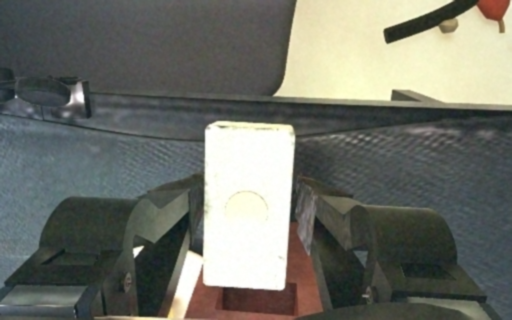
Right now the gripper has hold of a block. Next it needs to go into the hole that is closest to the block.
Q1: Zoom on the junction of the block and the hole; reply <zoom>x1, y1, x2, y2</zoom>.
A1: <zoom>130, 40, 410, 320</zoom>
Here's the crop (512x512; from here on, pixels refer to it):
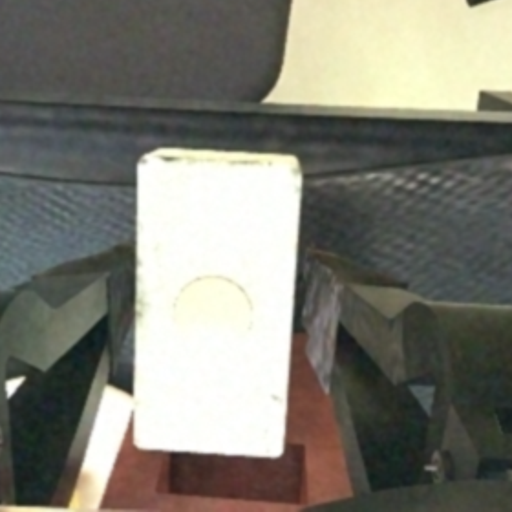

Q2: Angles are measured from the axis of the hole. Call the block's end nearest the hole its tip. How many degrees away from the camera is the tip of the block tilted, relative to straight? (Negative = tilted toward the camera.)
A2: -8°

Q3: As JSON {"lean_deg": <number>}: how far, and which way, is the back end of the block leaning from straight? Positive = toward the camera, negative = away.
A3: {"lean_deg": -8}

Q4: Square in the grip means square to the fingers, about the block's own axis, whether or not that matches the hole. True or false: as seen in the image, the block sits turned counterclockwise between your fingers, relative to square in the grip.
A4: False

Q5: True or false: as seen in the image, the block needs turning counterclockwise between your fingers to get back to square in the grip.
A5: True

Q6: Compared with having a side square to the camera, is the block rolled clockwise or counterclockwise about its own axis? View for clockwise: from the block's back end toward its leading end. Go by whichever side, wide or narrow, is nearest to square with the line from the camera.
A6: clockwise
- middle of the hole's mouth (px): (234, 467)
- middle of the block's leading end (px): (211, 431)
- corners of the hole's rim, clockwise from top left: (169, 434), (304, 444), (308, 505), (154, 492)
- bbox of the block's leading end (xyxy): [133, 407, 282, 459]
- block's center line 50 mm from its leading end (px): (217, 239)
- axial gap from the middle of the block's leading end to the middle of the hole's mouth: 1.24 cm
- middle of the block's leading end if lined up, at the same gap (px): (235, 427)
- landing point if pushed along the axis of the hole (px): (210, 471)
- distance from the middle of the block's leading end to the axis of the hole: 0.64 cm
